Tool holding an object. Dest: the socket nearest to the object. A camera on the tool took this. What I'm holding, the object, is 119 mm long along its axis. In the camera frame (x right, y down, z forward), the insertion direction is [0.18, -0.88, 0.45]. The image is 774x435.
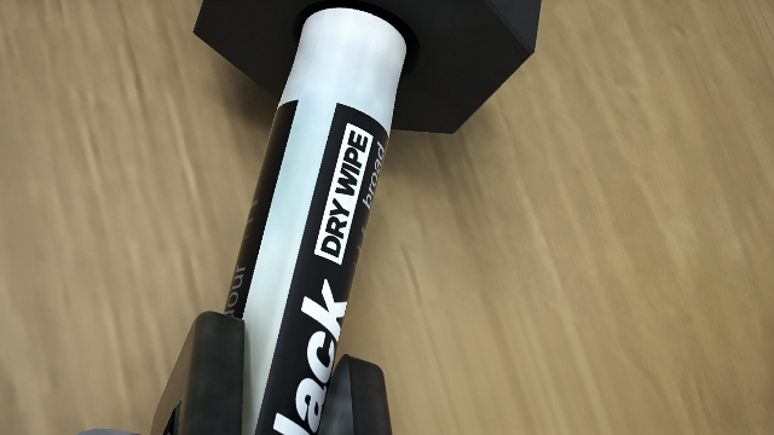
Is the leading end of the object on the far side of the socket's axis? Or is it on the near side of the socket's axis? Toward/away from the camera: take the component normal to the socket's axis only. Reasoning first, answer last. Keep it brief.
Leading end at [355, 38], socket at [355, 44]
Gap along the axis ≈ 3.7 mm
Pushed straight in, it lands at [359, 22]
Its miss has a component of 22.0 px to the near side
Scale that way ≈ 3.45 px/mm
Offset = 22.0 / 3.45 = 6.4 mm
Answer: Near side
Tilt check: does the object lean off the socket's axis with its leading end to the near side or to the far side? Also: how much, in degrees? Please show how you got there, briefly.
Leading end at [355, 38]
50 mm back along its center line: [287, 308]
If it were straight, that would be at [288, 300]
The difference has a component of 9.5 px to the far side
At about 2.2 px/mm, that's 9.5 / 2.2 = 4.3 mm
Its rear end leans asin(4.3 / 50) = 5° that way, so its leading end points to the near side
Answer: Near side, 5°
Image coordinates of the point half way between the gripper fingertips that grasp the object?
[266, 390]
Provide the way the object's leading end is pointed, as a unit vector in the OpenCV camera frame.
[0.20, -0.91, 0.37]
